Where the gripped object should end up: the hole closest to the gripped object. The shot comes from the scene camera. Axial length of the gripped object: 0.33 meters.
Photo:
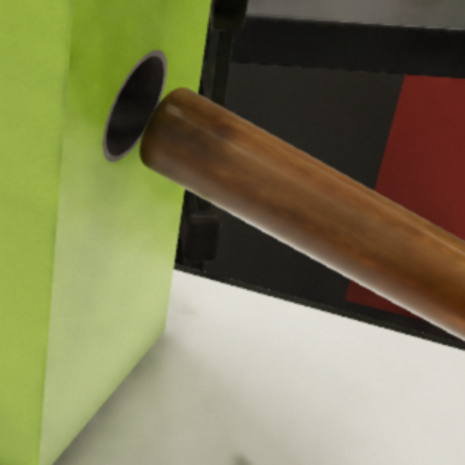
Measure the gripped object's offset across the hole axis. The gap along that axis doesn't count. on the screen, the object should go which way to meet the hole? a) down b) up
b

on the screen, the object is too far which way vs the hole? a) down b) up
a

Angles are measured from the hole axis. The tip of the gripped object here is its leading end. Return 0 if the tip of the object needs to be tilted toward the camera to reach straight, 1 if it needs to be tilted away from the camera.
1

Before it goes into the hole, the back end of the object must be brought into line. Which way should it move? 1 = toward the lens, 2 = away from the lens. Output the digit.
1

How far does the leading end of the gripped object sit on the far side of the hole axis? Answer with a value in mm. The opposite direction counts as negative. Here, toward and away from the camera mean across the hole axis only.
0

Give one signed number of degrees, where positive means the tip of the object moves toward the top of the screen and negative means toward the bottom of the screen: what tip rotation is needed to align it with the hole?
-3

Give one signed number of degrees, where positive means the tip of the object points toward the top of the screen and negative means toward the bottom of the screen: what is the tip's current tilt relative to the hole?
3

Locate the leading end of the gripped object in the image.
[156, 121]

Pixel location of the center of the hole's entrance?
[135, 106]

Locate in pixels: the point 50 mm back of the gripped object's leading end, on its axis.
[394, 254]

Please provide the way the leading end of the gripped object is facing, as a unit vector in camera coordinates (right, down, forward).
[-0.83, -0.46, 0.31]

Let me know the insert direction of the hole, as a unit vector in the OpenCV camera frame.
[-0.84, -0.40, 0.35]

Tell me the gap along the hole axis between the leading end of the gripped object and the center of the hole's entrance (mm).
5 mm

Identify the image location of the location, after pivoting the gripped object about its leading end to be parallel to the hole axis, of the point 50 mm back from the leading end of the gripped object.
[399, 240]

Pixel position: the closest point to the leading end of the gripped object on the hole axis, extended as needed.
[159, 117]

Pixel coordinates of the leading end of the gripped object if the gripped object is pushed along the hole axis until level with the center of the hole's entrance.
[133, 110]
